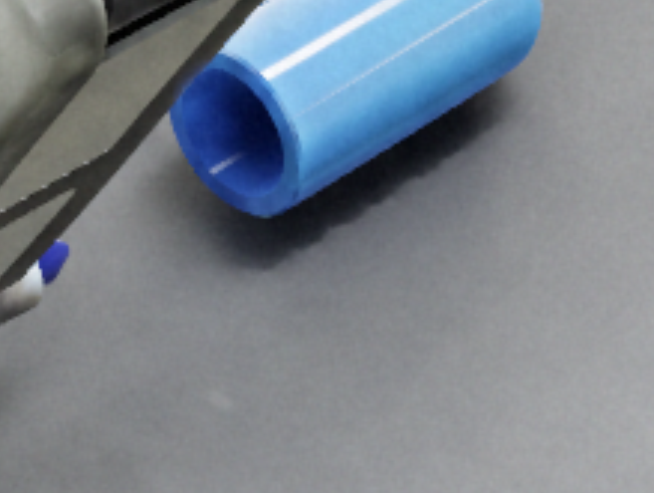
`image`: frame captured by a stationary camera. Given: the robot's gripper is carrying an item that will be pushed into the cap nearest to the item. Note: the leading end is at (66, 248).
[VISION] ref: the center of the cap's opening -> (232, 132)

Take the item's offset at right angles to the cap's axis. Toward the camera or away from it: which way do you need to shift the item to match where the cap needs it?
Away

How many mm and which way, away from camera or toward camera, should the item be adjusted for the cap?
4.3 mm away from the camera.
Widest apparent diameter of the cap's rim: 141 px
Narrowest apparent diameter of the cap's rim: 83 px
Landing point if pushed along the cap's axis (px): (262, 130)
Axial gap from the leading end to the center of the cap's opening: 25.5 mm
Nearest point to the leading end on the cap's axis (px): (36, 250)
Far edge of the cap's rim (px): (196, 154)

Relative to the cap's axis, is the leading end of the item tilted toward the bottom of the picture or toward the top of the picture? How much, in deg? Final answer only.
4.5 deg down

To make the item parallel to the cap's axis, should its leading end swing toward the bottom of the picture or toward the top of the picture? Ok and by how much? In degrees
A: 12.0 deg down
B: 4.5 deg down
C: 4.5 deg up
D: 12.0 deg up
C

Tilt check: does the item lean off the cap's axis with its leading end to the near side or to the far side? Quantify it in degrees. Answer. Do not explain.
3.7 deg to the far side
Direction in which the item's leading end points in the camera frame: [0.74, -0.33, 0.59]
